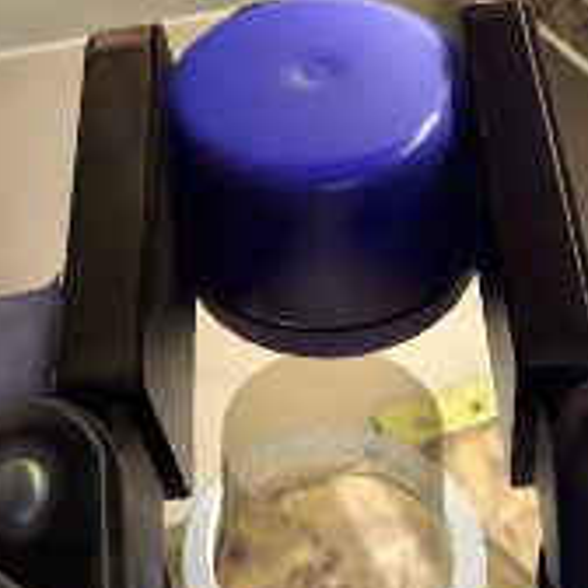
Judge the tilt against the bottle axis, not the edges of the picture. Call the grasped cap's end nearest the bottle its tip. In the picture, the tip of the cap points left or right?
right

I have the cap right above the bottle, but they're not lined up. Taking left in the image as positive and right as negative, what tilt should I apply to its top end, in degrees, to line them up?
-4°

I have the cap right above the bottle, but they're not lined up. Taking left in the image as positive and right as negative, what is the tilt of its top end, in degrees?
4°

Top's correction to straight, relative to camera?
6° away from the camera.

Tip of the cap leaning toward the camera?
No

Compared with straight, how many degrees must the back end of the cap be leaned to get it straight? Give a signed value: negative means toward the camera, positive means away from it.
+6°

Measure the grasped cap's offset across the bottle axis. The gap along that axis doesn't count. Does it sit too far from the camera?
Yes.

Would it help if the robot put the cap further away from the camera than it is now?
No

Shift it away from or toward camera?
Toward
